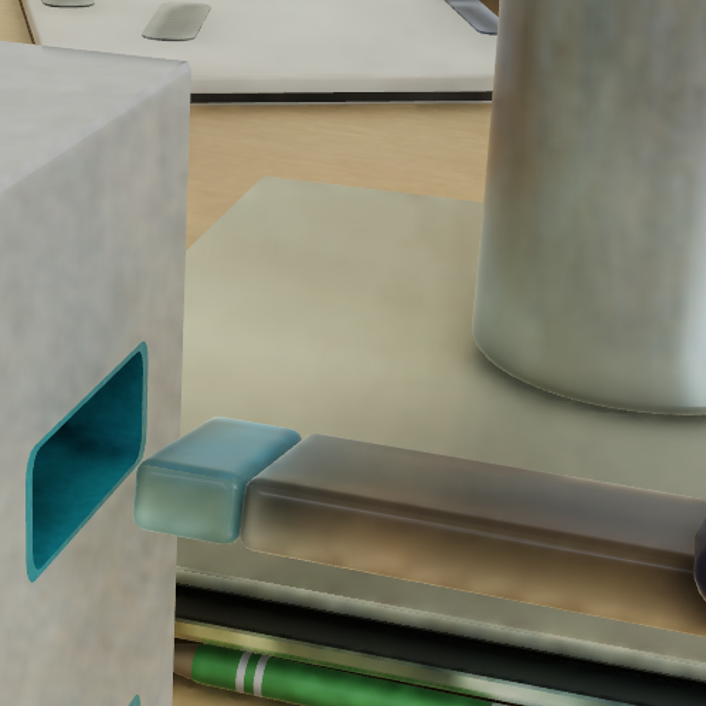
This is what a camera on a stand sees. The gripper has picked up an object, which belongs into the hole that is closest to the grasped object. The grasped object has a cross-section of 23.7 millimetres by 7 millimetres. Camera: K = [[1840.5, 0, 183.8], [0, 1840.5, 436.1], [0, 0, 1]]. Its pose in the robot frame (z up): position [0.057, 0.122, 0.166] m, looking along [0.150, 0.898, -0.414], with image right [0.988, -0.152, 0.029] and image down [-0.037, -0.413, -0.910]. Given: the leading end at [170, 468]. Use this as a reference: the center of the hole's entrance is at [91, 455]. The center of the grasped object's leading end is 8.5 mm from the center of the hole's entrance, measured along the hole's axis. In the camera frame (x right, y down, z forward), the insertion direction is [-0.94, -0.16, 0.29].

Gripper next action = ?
Turn the object 11° counterclockwise, as seen from its rear end. Then guide it straight in.

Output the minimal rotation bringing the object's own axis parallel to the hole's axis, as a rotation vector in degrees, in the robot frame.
[0, 0, 0]

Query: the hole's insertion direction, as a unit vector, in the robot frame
[-0.88, 0.47, 0.00]

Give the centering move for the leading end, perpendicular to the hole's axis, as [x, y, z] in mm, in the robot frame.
[0.0, 0.0, -0.2]

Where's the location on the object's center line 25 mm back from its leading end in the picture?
[416, 512]

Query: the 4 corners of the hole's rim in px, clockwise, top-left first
[32, 455], [143, 346], [141, 455], [32, 577]

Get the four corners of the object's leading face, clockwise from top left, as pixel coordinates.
[133, 459], [210, 411], [203, 475], [126, 530]

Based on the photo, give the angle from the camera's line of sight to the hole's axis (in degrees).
70°

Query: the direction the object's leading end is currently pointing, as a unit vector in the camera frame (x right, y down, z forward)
[-0.94, -0.16, 0.29]

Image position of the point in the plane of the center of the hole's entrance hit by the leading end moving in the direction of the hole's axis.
[91, 453]

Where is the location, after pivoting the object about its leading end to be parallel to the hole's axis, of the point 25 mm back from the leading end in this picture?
[416, 511]
